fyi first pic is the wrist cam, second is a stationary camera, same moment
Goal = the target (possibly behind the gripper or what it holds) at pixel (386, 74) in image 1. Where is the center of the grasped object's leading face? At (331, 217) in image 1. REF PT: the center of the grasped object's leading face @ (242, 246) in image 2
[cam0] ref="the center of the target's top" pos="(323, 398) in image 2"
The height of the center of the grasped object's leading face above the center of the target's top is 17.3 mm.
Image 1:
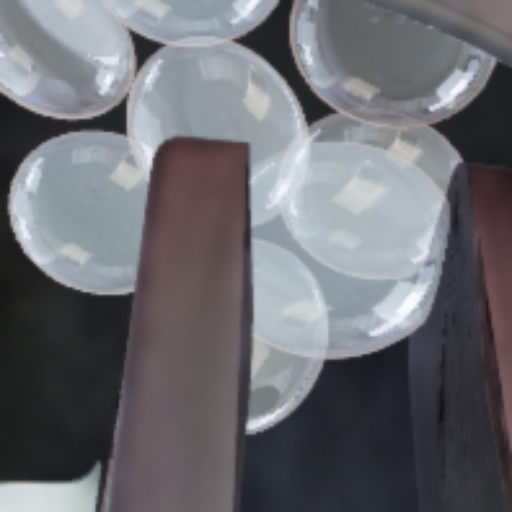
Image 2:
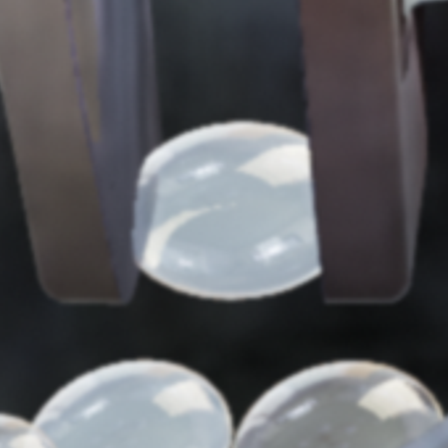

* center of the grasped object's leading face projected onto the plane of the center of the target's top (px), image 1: (358, 77)
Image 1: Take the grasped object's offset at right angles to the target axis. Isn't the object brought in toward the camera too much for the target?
No
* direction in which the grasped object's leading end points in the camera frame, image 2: [0.02, 0.77, 0.64]
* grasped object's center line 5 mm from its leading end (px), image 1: (333, 265)
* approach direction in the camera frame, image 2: [0.19, 0.75, 0.64]
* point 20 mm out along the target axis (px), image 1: (359, 239)
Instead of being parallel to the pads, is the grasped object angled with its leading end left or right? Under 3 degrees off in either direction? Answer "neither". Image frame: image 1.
neither
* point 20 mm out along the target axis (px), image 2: (263, 209)
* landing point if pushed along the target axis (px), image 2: (294, 408)
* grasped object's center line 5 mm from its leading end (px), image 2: (236, 194)
